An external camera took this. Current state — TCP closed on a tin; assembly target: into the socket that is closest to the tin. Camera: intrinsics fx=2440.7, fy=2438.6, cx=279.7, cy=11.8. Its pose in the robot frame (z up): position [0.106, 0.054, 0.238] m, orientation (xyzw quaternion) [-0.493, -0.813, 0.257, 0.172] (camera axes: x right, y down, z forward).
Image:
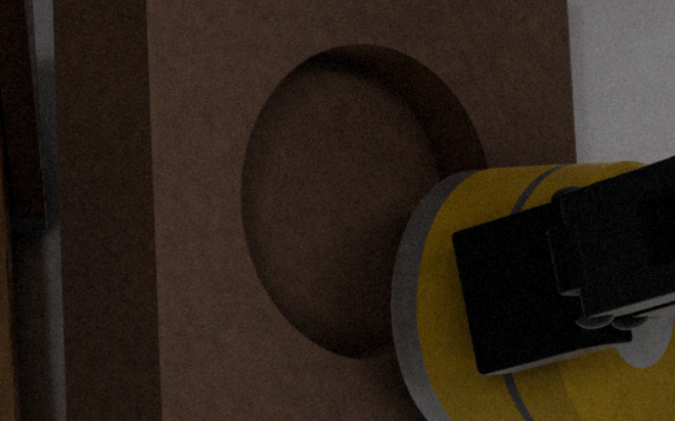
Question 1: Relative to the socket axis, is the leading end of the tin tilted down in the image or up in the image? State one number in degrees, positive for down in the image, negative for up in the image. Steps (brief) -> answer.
Leading end at [475, 307]
10 mm back along its center line: [534, 306]
If it were straight, that would be at [523, 305]
The difference has a component of 2.3 px down in the image
At about 7.48 px/mm, that's 2.3 / 7.48 = 0.3 mm
Its tail end leans asin(0.3 / 10) = 2° that way, so its leading end points up in the image
=> -2
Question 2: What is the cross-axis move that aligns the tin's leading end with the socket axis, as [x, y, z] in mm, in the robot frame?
[-4.3, -13.3, 12.5]
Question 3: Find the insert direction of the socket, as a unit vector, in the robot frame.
[-0.08, -0.67, -0.74]
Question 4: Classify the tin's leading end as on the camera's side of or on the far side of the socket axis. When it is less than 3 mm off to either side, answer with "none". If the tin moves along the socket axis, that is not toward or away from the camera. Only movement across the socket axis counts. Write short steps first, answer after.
Leading end at [475, 307], socket at [371, 200]
Gap along the axis ≈ 8.3 mm
Pushed straight in, it lands at [437, 308]
Its miss has a component of 59.1 px away from the camera
Scale that way ≈ 5.64 px/mm
Offset = 59.1 / 5.64 = 10.5 mm
=> far side
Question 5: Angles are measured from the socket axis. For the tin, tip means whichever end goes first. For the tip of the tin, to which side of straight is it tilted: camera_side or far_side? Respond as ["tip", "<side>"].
["tip", "camera_side"]
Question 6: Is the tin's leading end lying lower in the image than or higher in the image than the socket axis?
lower
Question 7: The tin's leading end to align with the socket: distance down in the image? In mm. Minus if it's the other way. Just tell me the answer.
-15.5
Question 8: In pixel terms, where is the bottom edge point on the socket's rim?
[381, 360]
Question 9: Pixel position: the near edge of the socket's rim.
[240, 207]
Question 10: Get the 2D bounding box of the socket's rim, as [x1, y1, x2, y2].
[241, 43, 491, 359]
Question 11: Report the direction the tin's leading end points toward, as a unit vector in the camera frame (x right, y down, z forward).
[-0.75, 0.08, 0.66]
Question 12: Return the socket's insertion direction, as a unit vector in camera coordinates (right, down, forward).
[-0.58, 0.12, 0.81]
